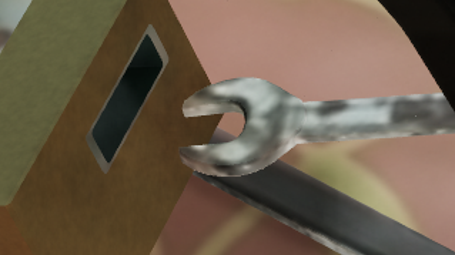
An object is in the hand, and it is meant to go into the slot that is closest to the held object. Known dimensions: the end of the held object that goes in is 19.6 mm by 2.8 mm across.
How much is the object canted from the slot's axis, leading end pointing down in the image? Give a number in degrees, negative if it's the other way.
2

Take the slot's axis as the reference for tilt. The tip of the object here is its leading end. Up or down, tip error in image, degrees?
Down 2°

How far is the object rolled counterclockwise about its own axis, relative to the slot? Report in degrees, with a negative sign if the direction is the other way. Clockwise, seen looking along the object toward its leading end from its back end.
7

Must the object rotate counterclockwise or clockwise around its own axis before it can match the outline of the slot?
clockwise

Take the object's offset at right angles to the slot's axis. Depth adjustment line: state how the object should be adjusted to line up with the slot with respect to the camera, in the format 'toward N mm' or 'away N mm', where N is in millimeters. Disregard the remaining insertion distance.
toward 9.3 mm

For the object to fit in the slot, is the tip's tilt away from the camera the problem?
No

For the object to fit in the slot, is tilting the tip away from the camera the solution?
Yes

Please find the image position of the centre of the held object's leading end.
(180, 130)

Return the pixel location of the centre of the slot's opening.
(128, 97)

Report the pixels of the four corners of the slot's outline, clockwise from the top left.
(147, 32), (164, 64), (108, 165), (90, 132)

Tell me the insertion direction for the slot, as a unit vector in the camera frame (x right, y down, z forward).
[-0.80, 0.03, 0.60]

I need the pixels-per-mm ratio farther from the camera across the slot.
3.3

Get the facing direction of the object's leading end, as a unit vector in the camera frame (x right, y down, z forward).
[-0.94, 0.07, 0.33]

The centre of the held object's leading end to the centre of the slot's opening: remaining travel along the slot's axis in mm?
4.2 mm

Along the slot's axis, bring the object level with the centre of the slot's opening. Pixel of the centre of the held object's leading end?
(159, 130)

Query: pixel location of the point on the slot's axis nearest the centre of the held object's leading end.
(149, 97)

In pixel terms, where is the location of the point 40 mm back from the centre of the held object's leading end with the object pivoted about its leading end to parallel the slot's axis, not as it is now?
(395, 127)
